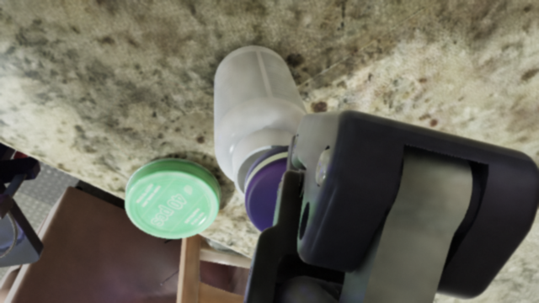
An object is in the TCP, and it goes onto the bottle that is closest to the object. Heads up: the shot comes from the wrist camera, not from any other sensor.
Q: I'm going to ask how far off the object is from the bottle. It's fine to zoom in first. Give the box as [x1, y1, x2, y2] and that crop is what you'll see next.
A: [200, 70, 410, 280]
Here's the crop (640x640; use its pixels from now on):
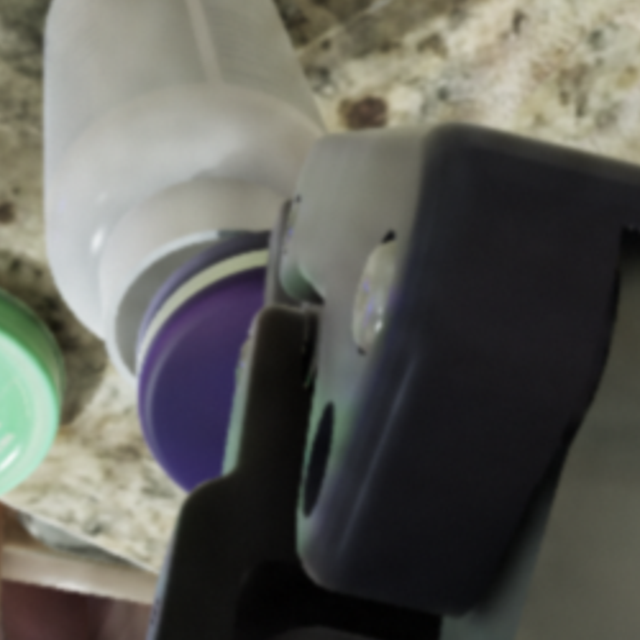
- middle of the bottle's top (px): [220, 325]
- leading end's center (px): [275, 351]
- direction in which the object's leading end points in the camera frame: [-0.06, -0.45, 0.89]
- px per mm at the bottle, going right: 6.8
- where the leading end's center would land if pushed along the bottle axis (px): [269, 329]

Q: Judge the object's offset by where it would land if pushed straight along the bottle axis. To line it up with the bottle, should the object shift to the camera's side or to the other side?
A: the camera's side

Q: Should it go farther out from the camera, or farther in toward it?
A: Farther in toward the camera, 2.8 mm.

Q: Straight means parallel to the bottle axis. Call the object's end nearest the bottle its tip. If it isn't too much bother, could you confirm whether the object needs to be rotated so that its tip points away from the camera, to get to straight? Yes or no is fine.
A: No

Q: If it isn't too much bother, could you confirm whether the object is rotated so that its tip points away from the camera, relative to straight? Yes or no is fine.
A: Yes
